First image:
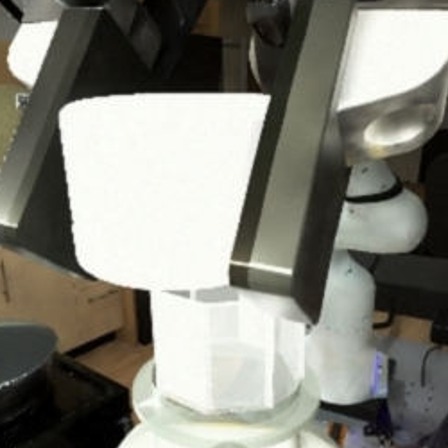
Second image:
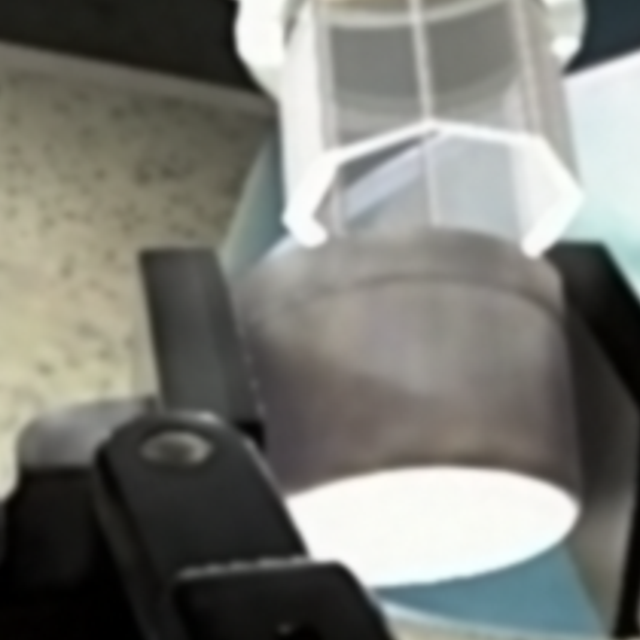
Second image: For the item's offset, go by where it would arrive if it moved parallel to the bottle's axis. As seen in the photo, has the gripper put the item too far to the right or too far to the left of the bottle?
It has put it too far to the left.

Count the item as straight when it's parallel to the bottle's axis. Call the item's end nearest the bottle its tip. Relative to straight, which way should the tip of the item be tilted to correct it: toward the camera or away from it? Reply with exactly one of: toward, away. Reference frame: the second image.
away

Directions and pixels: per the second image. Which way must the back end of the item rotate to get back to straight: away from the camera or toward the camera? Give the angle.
Toward the camera, 7°

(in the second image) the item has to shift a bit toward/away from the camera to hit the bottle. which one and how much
toward, 5.4 mm

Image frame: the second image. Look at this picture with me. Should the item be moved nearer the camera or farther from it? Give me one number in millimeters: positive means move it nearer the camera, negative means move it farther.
+5.4 mm

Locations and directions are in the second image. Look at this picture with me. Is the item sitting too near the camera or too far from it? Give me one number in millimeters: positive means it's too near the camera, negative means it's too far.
-5.4 mm
